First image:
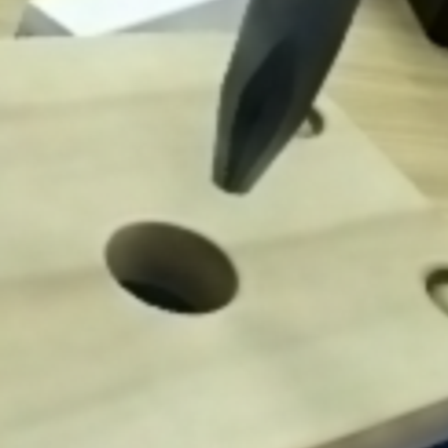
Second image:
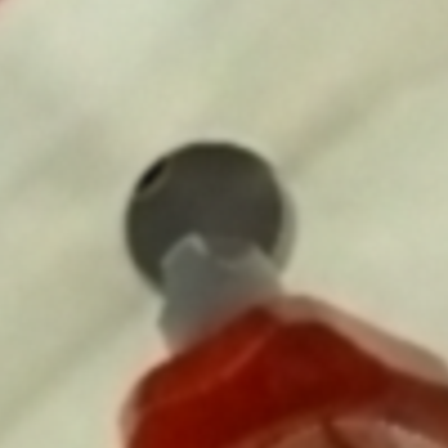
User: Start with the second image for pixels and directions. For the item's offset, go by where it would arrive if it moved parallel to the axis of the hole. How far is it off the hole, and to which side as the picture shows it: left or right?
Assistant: 2 mm to the left
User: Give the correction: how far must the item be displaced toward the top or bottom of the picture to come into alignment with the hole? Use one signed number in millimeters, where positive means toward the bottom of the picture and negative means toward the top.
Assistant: -1 mm
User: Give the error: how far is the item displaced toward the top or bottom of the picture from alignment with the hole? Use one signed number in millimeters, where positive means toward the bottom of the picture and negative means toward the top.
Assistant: +1 mm
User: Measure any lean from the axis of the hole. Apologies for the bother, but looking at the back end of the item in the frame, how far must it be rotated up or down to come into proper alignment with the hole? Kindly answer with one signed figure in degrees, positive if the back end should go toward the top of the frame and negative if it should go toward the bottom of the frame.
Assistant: +9°
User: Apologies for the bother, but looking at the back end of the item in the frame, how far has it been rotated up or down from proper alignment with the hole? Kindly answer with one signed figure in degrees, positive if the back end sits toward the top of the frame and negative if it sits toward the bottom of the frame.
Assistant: -9°
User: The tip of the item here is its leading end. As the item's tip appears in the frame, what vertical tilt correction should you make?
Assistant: Tip tilted down
